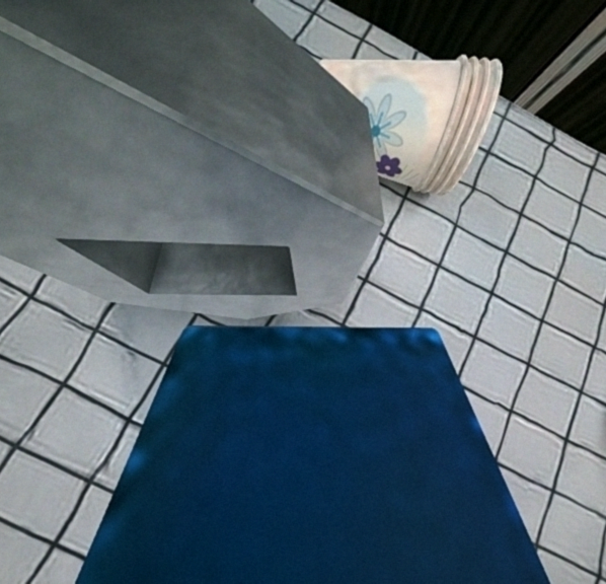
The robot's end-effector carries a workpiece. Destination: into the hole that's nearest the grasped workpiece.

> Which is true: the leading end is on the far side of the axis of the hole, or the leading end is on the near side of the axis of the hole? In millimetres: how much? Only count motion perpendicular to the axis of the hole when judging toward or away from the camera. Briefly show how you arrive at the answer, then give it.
Leading end at (316, 360), hole at (207, 274)
Gap along the axis ≈ 27.2 mm
Pushed straight in, it lands at (315, 269)
Its miss has a component of 16.4 px to the near side
Scale that way ≈ 1.39 px/mm
Offset = 16.4 / 1.39 = 11.8 mm
=> Near side, 11.8 mm

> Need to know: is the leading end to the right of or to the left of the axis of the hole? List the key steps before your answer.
Leading end at (316, 360), hole at (207, 274)
Gap along the axis ≈ 27.2 mm
Pushed straight in, it lands at (315, 269)
Its miss has a component of 106.4 px right
Scale that way ≈ 3.33 px/mm
Offset = 106.4 / 3.33 = 32.0 mm
=> Right

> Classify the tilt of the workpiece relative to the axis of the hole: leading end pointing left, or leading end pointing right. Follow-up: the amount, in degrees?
Right, 4°

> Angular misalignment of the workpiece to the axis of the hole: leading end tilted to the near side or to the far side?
Far side

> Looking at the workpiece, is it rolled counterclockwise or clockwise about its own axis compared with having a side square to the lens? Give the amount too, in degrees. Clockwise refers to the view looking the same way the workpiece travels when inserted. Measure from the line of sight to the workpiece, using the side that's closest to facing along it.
Clockwise, 4°

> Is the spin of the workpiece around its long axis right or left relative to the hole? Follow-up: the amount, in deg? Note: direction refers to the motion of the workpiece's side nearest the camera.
Right, 1°

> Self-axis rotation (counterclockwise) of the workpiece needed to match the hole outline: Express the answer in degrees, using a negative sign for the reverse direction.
1
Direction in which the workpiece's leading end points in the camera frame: [-0.06, -0.73, 0.68]
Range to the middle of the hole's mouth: 8.2 cm
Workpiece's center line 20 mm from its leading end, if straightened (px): (316, 448)
